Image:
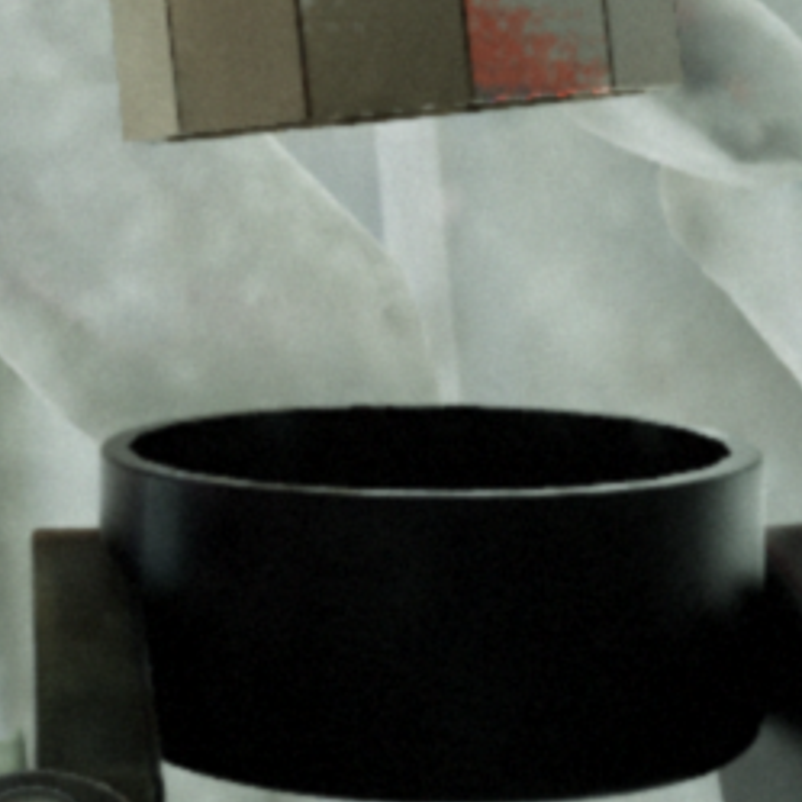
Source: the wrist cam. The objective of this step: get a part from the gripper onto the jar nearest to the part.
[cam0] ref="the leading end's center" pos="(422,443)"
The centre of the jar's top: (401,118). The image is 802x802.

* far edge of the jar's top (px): (400,121)
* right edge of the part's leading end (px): (760,445)
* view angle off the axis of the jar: 89 deg
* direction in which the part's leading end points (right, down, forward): [-0.02, -1.00, 0.01]
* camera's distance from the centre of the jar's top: 16.5 cm
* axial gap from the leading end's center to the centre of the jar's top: 22.5 mm
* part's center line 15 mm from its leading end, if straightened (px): (444,662)
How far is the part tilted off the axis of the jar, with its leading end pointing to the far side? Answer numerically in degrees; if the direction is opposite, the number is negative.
-1
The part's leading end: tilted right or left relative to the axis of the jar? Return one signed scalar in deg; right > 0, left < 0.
5
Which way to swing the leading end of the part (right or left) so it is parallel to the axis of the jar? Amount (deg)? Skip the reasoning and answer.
left, 5 deg
